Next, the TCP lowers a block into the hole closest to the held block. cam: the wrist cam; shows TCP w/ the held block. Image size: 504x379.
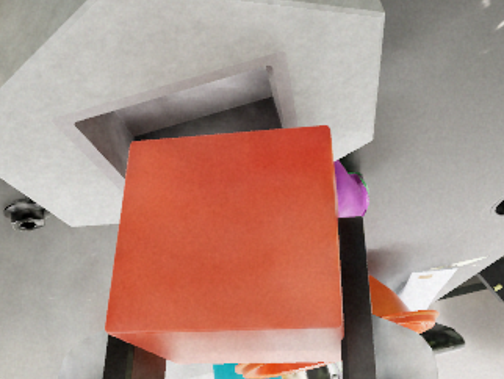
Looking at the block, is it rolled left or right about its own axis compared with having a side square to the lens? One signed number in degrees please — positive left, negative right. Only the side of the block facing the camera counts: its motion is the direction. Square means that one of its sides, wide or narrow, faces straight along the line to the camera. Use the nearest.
11.9
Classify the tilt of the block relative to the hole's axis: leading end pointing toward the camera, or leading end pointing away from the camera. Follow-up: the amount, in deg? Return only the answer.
1.3° away
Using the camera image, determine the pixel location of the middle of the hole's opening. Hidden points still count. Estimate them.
(197,142)
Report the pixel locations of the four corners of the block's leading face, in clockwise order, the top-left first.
(128,139), (330,122), (338,206), (187,215)
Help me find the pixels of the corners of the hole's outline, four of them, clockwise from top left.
(72,122), (271,64), (291,156), (143,199)
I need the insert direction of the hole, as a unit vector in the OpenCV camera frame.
[-0.24, -0.88, 0.42]
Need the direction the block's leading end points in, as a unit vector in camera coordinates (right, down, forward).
[0.01, -0.90, 0.44]
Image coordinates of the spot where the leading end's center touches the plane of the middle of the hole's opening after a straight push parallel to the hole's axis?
(235,133)
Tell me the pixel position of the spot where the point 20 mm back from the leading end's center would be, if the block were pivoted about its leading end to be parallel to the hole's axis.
(264,246)
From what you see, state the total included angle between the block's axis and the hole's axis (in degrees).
14.1
